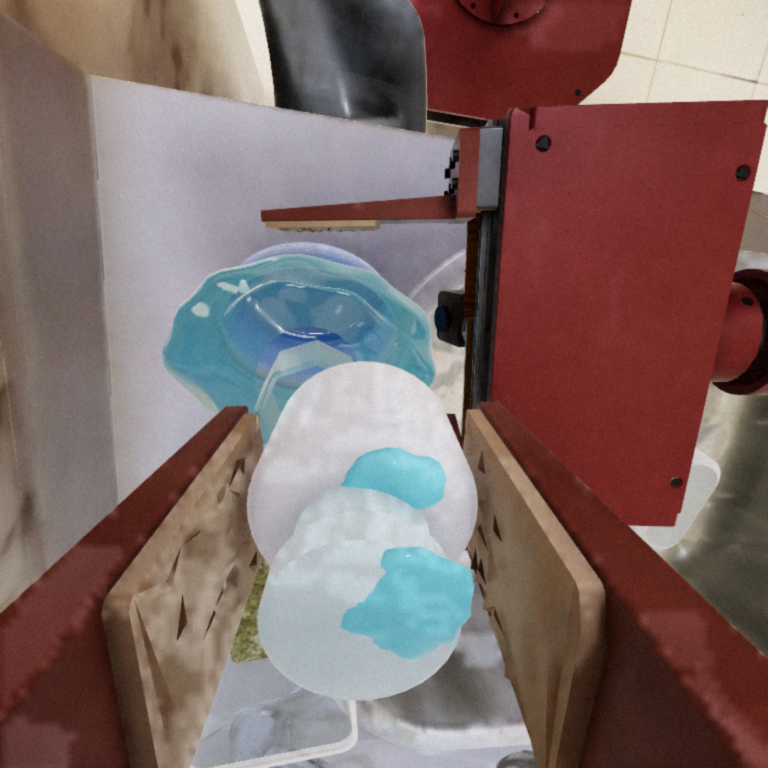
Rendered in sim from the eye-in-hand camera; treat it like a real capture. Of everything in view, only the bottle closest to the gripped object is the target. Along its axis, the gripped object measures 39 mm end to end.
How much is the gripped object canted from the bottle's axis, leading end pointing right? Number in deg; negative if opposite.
7
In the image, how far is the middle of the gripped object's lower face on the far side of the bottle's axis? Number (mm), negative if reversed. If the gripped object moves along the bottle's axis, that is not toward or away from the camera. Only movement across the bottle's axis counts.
-1
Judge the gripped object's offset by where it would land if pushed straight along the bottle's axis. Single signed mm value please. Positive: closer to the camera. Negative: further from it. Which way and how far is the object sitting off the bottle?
1
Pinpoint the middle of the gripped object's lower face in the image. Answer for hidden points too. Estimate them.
[364, 446]
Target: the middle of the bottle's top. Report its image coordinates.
[313, 415]
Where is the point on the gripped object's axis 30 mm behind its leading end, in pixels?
[362, 566]
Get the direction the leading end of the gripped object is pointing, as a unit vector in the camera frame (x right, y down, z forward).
[-0.04, -0.31, 0.95]
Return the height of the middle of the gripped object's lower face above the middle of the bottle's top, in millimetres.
21 mm
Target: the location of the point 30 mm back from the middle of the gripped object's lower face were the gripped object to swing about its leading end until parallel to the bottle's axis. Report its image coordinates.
[394, 562]
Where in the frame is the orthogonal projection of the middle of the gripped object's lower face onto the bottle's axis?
[314, 459]
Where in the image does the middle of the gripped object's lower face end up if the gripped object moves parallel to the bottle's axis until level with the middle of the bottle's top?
[353, 405]
